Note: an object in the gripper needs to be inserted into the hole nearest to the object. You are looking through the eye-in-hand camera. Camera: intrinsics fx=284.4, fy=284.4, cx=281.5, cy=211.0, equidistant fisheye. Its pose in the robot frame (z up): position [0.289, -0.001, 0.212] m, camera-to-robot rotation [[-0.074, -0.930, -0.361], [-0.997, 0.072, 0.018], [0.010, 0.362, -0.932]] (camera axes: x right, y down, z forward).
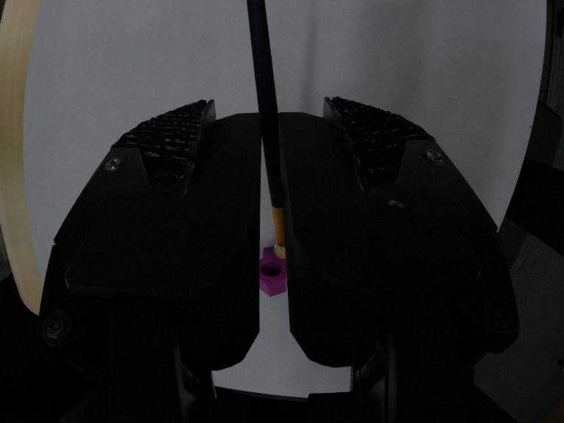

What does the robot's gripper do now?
Swing the object's tail end 4° away from the camera, pivoting on its leading end. Move the object 9.7 mm left and 1.7 mm toward the camera. Then slide it straight in.
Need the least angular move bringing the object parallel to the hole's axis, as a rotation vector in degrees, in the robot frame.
[0, 4, 0]
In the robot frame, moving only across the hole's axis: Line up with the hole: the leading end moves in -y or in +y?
+y
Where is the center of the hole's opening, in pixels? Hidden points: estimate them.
[271, 269]
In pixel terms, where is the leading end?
[284, 255]
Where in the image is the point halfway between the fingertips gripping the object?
[269, 123]
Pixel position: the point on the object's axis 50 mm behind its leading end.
[278, 204]
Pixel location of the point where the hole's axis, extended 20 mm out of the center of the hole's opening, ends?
[268, 252]
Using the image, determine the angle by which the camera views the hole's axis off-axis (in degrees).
31°
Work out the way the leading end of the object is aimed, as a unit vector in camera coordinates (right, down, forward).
[0.07, 0.62, 0.78]
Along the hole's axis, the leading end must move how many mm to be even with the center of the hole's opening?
11.3 mm
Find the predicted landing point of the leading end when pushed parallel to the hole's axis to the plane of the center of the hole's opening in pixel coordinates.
[285, 265]
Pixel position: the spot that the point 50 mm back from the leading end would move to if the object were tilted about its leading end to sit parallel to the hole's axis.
[279, 199]
